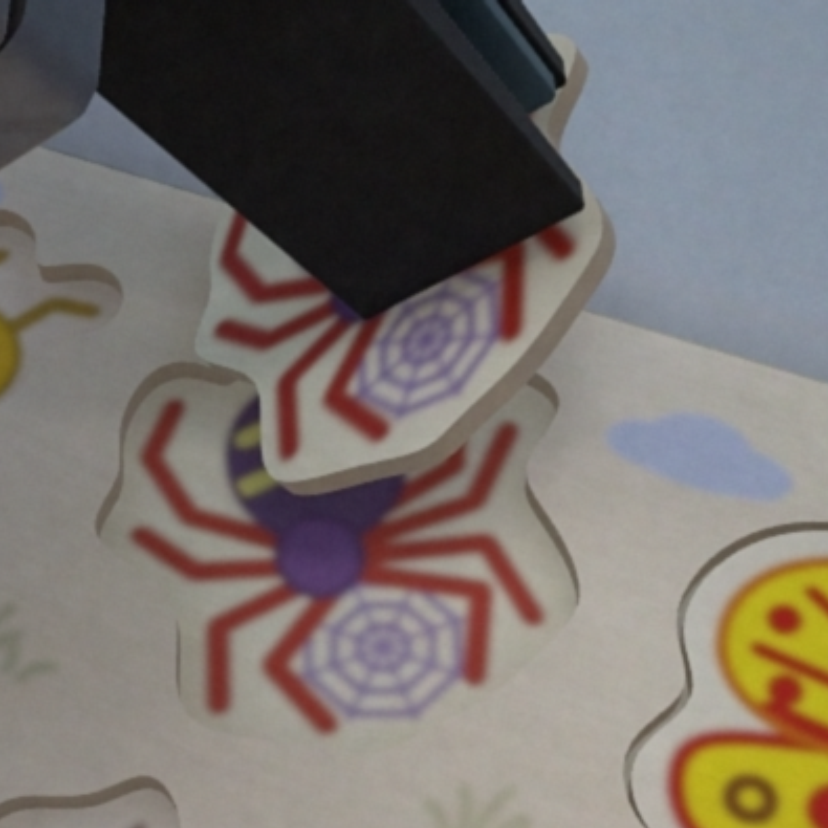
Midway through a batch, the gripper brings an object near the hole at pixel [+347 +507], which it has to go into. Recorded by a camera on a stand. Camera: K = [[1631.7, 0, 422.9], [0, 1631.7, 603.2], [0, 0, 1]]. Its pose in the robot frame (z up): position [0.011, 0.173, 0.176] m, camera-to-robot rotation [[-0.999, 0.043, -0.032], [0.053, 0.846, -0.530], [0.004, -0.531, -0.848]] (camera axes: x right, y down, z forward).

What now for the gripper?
Tilt the object's upper end 32° right, pivoting on its leading end. Move the object 8 mm left and 26 mm towards the camera. Then slide it straight in.
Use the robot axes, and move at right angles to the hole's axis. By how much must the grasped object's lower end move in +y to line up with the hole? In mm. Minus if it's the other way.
26
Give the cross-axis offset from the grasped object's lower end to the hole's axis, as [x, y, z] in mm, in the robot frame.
[8.4, 25.7, 0.0]
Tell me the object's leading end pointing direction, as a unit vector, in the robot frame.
[-0.54, 0.01, -0.84]
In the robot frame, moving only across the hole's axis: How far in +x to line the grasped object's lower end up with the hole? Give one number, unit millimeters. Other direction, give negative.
8
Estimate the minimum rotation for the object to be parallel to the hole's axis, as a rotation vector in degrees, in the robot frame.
[-1, -32, 0]
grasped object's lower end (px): (402, 256)
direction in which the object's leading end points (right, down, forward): [0.53, 0.43, 0.73]
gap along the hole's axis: 18 mm
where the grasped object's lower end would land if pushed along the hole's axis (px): (403, 350)
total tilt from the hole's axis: 32°
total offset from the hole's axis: 27 mm
